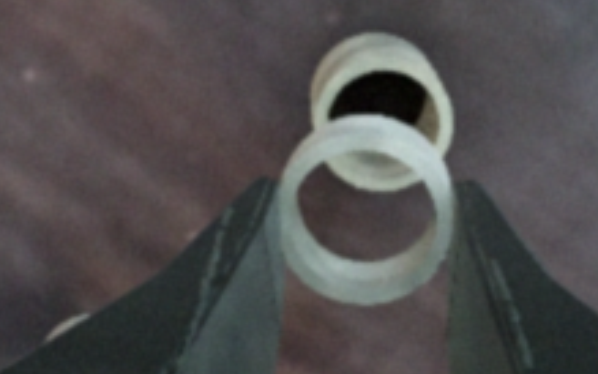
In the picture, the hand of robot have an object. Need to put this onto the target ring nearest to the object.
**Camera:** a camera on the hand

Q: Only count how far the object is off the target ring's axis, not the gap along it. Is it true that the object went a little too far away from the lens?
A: No
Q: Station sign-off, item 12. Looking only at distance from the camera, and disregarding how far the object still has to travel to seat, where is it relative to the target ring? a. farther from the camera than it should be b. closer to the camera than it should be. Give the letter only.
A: b
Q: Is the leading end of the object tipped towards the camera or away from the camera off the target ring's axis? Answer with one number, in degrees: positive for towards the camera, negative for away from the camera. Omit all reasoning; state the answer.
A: -3
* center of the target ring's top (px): [383, 125]
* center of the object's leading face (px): [366, 197]
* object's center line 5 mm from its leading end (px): [364, 209]
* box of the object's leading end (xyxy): [281, 114, 451, 276]
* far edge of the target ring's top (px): [395, 190]
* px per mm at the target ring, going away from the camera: 6.4
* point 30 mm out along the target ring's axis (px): [397, 188]
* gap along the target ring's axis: 35 mm
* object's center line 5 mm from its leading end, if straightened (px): [368, 210]
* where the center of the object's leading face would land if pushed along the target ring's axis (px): [355, 122]
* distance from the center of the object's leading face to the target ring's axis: 4 mm
